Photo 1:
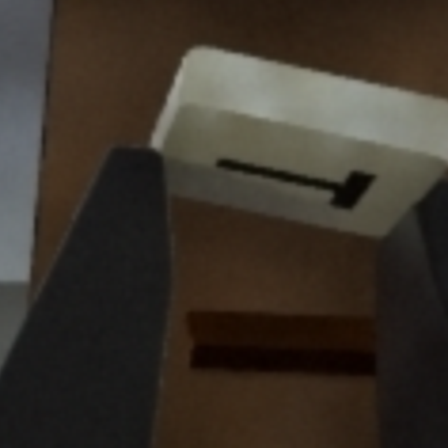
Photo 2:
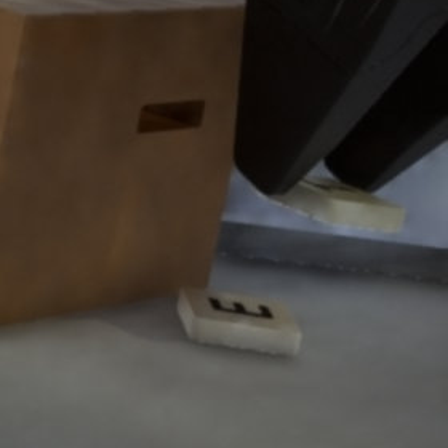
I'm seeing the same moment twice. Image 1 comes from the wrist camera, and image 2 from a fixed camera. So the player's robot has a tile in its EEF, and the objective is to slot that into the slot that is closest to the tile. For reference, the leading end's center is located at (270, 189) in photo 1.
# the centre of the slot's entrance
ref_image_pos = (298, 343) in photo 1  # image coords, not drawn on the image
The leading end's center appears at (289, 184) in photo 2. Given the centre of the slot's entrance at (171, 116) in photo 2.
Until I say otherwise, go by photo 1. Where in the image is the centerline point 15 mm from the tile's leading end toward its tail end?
(311, 122)

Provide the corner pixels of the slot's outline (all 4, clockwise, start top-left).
(184, 309), (414, 318), (413, 377), (180, 368)

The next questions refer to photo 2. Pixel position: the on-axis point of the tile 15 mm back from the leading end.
(351, 209)

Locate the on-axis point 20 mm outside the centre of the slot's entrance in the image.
(264, 147)

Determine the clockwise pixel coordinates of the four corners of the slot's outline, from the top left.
(141, 104), (206, 99), (200, 127), (136, 134)

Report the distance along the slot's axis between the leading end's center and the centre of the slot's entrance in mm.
24.8 mm

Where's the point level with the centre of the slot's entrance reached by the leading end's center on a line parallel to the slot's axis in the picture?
(173, 144)

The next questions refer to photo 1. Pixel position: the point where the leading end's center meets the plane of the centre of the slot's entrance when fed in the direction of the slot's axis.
(274, 283)

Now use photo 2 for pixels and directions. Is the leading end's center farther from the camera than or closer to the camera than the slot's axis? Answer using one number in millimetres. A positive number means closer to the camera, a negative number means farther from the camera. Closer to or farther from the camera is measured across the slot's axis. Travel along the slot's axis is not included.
-3.5

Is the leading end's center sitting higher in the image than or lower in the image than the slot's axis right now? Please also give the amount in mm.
lower, 4.6 mm

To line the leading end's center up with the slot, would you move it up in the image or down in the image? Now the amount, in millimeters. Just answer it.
up, 4.6 mm

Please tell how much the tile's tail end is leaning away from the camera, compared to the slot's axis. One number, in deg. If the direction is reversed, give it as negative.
-12

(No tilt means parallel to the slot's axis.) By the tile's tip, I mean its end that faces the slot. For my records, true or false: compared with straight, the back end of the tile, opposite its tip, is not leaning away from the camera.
True

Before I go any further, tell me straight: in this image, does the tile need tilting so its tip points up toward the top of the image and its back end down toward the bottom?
No

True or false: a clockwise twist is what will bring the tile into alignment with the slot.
False

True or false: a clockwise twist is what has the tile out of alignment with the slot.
True

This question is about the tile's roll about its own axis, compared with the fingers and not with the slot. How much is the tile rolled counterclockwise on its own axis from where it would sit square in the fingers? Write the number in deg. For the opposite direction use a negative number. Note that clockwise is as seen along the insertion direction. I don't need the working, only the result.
-7
